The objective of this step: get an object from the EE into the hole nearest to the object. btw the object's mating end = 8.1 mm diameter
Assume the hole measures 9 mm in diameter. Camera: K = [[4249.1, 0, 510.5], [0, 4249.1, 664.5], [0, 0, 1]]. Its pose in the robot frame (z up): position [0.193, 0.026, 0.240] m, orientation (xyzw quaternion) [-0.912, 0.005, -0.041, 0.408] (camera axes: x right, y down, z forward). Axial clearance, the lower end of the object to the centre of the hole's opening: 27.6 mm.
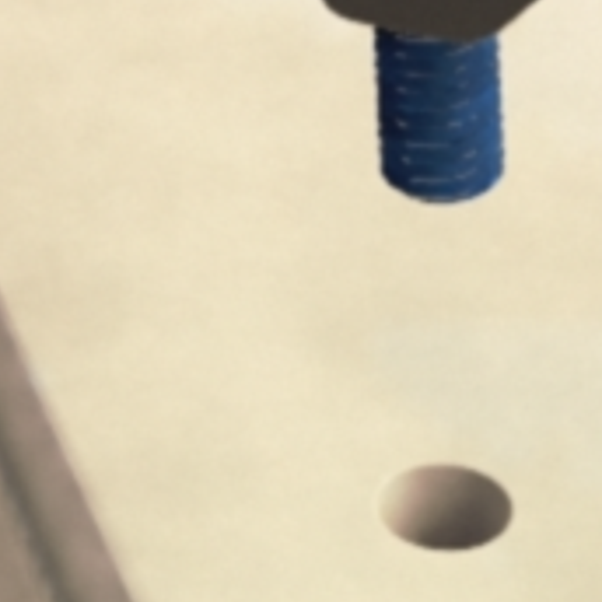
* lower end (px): (442, 170)
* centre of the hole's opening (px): (443, 505)
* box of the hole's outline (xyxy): [377, 463, 510, 548]
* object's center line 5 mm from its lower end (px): (440, 106)
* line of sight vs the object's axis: 53°
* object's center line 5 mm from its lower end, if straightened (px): (447, 105)
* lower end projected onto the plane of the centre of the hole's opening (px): (418, 506)
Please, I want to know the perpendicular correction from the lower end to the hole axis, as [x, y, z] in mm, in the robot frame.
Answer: [1.8, 0.2, 0.0]
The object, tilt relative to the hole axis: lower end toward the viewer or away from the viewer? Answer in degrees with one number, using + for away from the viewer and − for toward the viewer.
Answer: 2
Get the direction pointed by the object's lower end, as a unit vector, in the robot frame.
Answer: [0.09, 0.03, -1.00]
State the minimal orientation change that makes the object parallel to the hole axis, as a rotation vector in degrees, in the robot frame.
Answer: [-2, 5, 0]
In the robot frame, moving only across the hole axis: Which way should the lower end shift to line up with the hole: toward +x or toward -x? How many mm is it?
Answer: +x, 1.8 mm
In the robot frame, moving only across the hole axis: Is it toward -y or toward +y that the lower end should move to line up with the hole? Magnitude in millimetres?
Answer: +y, 0.2 mm
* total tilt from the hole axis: 6°
